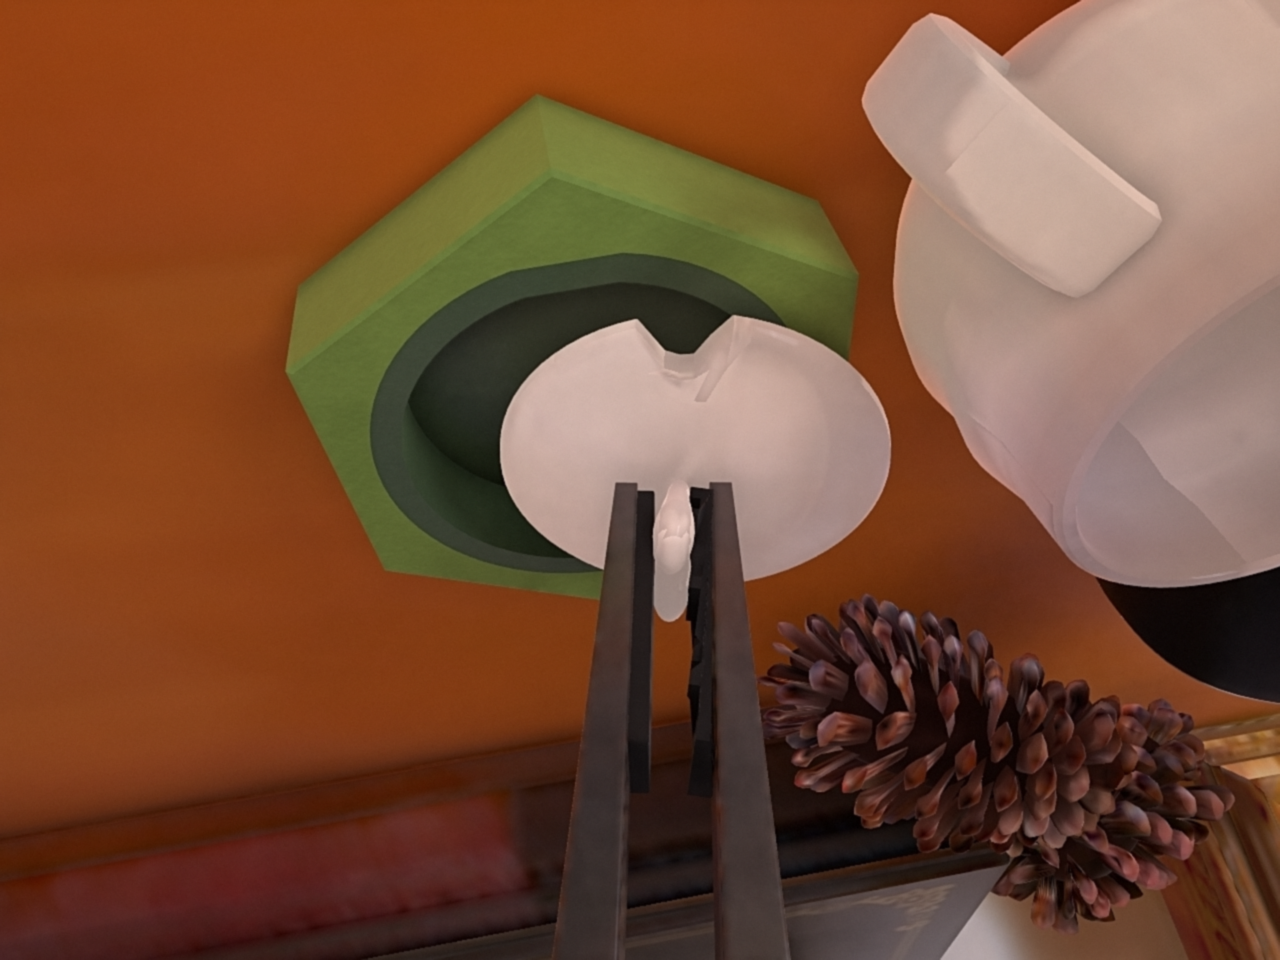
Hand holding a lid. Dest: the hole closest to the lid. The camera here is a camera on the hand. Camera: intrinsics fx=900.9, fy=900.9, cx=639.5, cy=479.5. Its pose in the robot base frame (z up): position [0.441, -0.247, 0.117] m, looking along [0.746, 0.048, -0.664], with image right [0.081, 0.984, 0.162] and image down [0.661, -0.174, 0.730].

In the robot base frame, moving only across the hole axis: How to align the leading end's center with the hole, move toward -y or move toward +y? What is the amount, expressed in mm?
17.9 mm -y
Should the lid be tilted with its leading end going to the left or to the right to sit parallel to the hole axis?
left
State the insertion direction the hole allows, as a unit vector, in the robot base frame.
[0.00, 0.00, -1.00]
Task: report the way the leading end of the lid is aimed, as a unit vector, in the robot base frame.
[0.00, 0.20, -0.98]
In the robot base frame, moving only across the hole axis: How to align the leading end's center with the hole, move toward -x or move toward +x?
-x
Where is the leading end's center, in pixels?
(692, 462)
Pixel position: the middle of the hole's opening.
(596, 440)
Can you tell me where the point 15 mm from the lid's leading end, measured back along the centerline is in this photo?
(692, 521)
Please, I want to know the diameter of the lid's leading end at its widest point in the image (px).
389
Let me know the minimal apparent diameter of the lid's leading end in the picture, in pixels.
261
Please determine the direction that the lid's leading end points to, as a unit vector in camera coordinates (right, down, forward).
[0.04, -0.75, 0.66]
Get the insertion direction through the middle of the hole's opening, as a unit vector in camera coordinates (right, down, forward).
[-0.16, -0.73, 0.66]
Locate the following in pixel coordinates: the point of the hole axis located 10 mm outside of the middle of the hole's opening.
(603, 476)
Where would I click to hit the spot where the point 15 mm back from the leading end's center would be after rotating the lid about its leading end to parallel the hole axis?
(709, 520)
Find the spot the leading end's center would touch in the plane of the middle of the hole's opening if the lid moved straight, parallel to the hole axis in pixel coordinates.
(683, 429)
